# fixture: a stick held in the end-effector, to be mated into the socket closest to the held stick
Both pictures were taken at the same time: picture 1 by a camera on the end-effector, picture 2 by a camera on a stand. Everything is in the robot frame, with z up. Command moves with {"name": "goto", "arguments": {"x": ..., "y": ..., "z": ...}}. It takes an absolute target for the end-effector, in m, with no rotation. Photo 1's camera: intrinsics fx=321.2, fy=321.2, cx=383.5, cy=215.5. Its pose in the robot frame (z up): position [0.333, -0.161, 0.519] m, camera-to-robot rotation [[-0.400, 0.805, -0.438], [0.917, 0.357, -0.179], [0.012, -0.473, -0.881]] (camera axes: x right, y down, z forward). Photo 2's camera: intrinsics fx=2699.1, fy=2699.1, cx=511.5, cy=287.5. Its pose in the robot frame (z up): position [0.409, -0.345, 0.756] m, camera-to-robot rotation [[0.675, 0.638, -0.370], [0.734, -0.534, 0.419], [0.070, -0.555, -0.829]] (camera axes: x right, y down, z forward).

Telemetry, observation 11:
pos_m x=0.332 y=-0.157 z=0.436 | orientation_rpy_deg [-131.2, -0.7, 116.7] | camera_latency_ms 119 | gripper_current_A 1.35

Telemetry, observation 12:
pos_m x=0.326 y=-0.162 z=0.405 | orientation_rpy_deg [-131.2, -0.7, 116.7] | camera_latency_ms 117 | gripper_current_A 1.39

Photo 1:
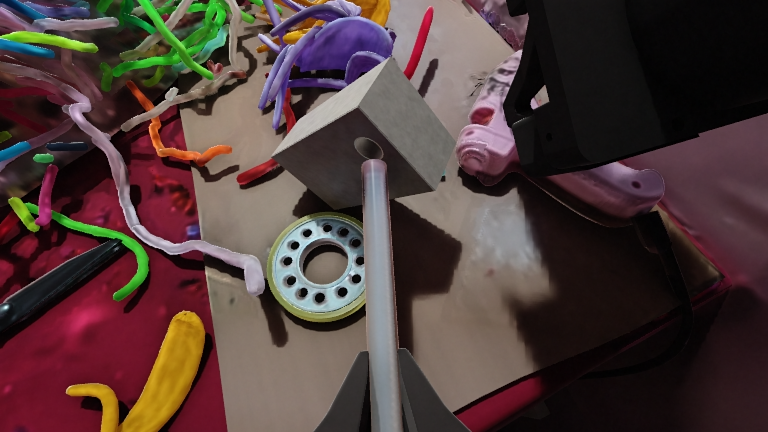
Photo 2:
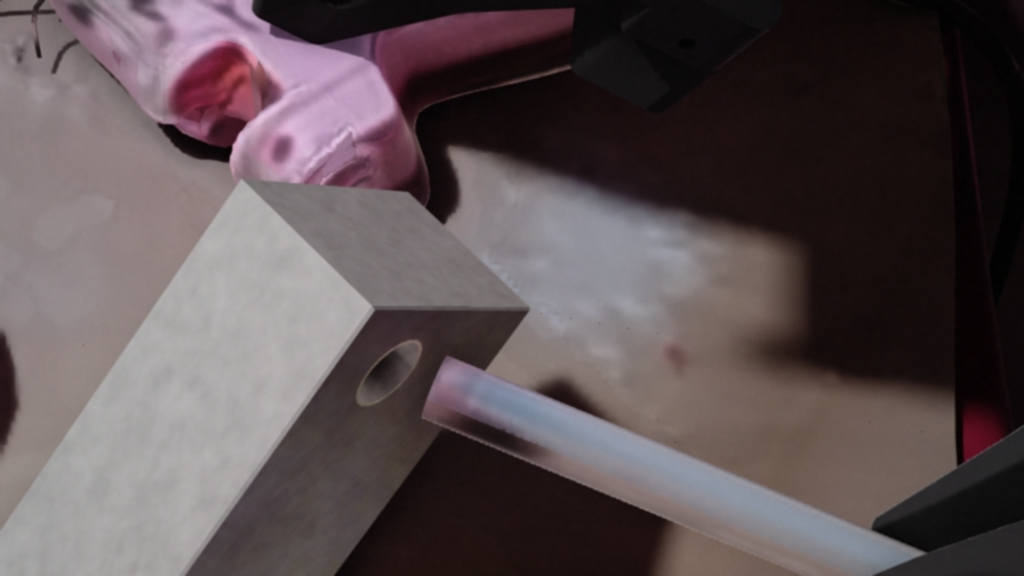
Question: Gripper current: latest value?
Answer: 1.39 A

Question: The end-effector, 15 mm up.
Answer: {"name": "goto", "arguments": {"x": 0.326, "y": -0.162, "z": 0.420}}
